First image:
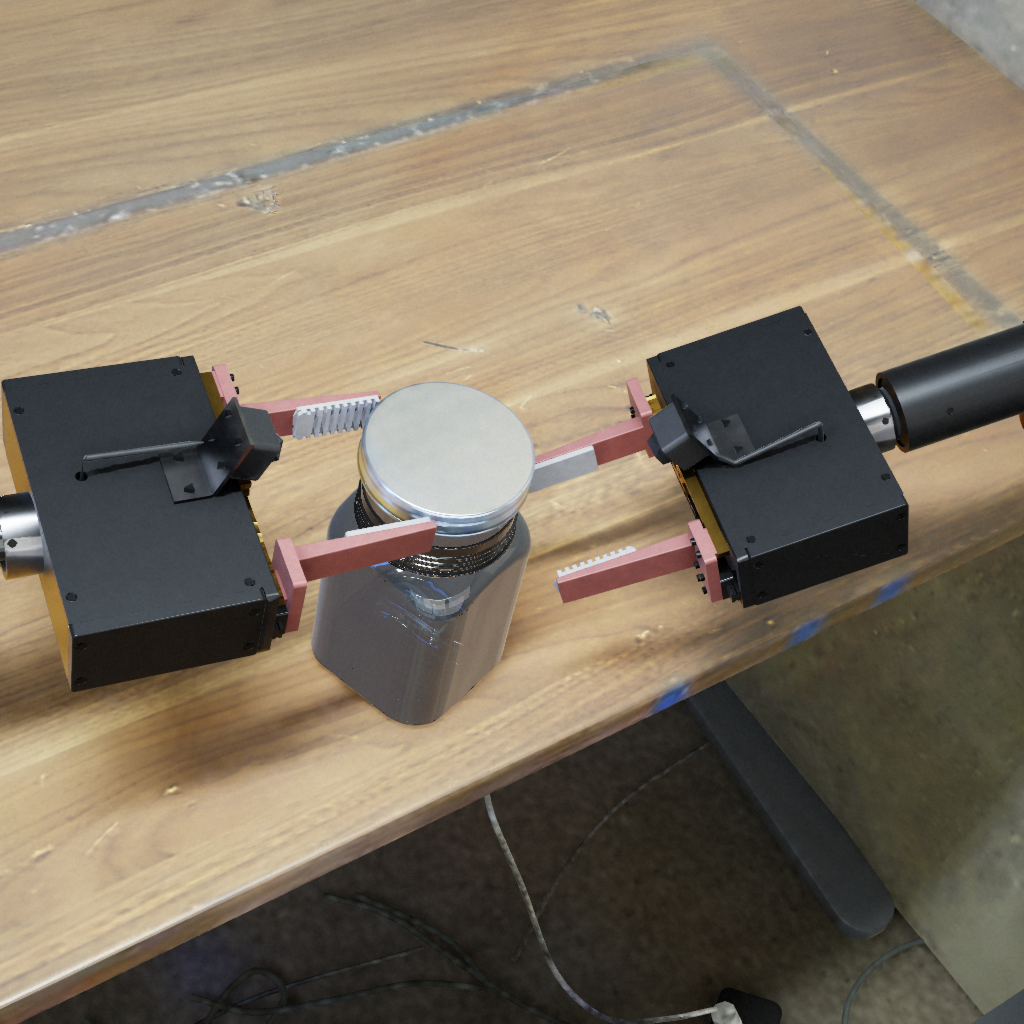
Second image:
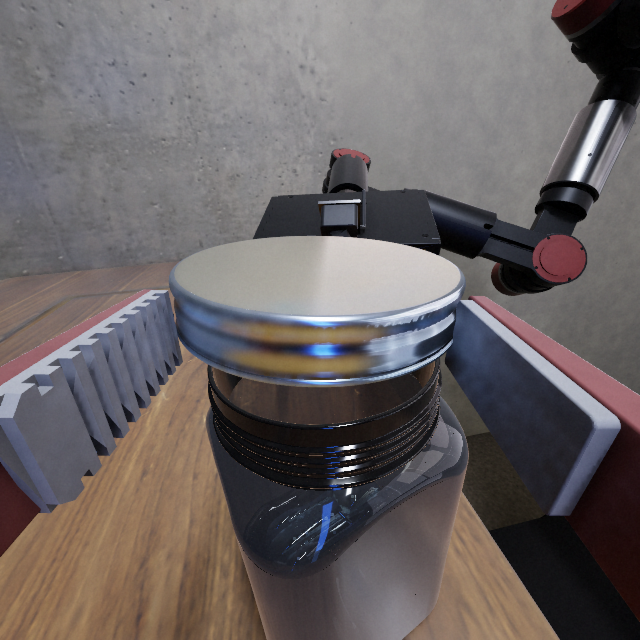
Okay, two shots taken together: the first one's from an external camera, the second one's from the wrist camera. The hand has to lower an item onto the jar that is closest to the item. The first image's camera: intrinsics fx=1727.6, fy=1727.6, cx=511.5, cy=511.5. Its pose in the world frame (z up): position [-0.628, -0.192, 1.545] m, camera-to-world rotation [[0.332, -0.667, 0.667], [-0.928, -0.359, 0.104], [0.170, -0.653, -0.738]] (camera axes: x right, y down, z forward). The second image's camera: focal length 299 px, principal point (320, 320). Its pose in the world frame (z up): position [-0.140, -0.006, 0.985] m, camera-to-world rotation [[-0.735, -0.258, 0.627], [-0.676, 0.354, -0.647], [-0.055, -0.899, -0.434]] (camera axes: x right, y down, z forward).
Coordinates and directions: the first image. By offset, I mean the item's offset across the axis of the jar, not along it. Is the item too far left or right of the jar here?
left
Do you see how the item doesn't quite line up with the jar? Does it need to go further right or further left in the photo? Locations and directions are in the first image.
It needs to go further right.
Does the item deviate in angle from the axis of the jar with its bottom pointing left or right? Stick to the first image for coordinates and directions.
left
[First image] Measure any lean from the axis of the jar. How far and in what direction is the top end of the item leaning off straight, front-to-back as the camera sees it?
3° toward the camera
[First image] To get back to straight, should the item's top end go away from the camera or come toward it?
Away
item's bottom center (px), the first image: (442, 468)
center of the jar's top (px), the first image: (440, 488)
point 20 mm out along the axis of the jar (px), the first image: (446, 460)
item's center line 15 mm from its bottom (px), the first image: (448, 448)
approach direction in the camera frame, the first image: [-0.17, 0.65, 0.74]
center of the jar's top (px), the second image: (322, 344)
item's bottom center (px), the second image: (317, 308)
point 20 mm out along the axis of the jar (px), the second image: (319, 289)
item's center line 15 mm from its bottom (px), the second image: (318, 262)
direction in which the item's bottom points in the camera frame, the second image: [-0.01, 0.90, 0.43]
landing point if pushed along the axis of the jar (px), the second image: (320, 345)
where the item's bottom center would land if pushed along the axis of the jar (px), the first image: (438, 487)
